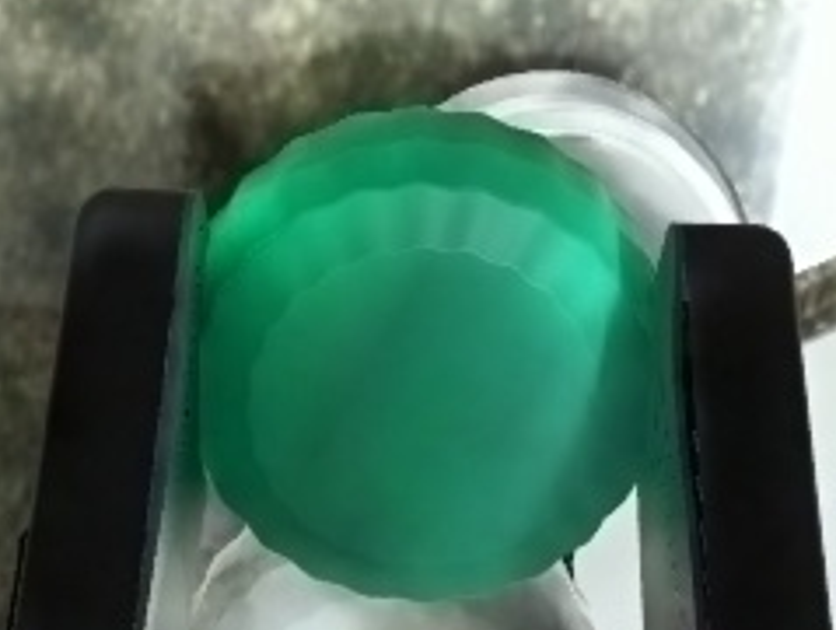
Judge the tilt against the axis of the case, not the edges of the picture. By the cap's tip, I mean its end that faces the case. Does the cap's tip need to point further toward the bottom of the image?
Yes
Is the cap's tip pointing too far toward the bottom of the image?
No
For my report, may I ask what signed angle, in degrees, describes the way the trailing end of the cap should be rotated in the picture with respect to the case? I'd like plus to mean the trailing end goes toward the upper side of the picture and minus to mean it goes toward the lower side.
+13.7°
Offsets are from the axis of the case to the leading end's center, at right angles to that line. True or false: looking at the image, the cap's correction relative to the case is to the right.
True
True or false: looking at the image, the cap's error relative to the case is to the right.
False
